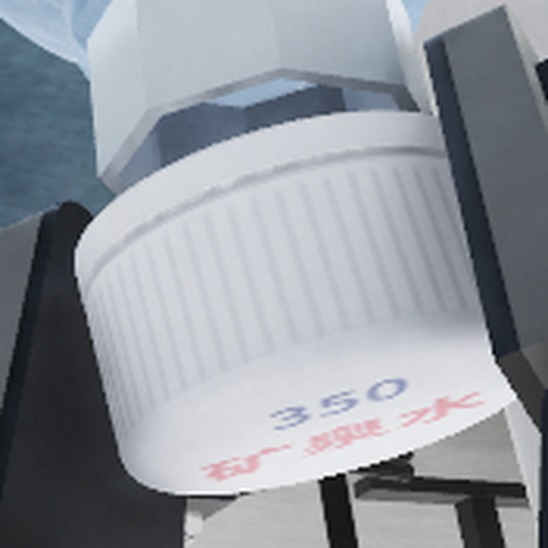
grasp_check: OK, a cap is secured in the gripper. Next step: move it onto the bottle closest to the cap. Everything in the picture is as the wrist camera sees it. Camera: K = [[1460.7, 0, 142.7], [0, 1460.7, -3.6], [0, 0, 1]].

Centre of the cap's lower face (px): (279, 214)
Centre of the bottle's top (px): (270, 161)
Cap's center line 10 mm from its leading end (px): (315, 335)
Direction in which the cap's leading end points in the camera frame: [-0.23, -0.82, 0.52]
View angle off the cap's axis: 68°
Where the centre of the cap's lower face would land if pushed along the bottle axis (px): (270, 160)
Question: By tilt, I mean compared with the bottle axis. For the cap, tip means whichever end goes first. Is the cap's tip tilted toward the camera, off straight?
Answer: Yes.
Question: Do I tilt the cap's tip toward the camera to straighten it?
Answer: No.
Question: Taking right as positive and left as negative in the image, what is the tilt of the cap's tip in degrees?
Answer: -7°
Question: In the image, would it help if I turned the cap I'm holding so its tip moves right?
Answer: Yes
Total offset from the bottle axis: 0.2 mm
